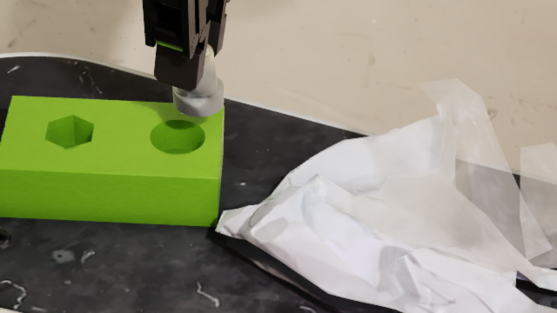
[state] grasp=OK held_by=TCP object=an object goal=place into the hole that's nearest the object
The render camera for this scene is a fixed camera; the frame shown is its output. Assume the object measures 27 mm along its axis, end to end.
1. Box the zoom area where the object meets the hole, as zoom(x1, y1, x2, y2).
zoom(120, 80, 290, 250)
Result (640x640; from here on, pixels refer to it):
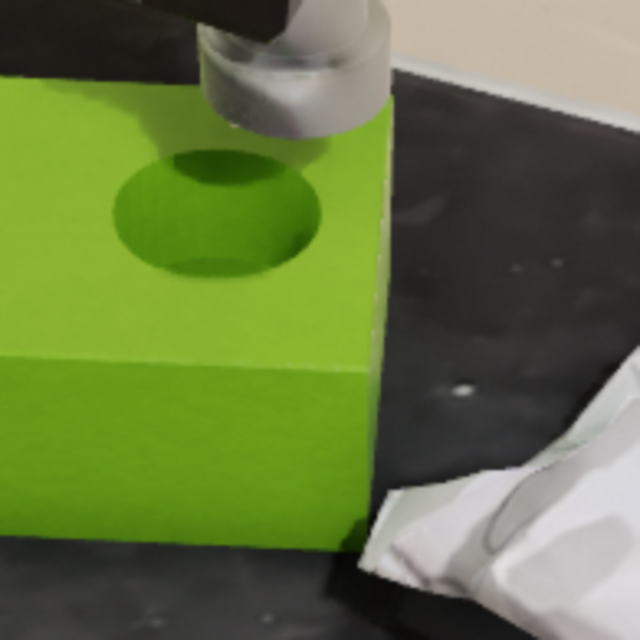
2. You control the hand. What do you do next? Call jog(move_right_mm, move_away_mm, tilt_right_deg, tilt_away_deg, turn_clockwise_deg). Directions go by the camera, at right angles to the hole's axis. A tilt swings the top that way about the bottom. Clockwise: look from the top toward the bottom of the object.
jog(-8.6, 3.5, -1, -4, 0)
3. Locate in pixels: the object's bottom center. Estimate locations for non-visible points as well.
(295, 87)
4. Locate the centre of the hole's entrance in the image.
(217, 212)
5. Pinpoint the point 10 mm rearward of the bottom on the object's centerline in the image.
(297, 11)
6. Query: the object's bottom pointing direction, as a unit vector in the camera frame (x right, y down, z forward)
[-0.05, 0.80, 0.60]
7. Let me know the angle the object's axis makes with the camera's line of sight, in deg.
55°
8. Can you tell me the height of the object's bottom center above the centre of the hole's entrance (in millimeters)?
20.8 mm
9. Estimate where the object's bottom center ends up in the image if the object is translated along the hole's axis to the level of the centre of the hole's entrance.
(295, 233)
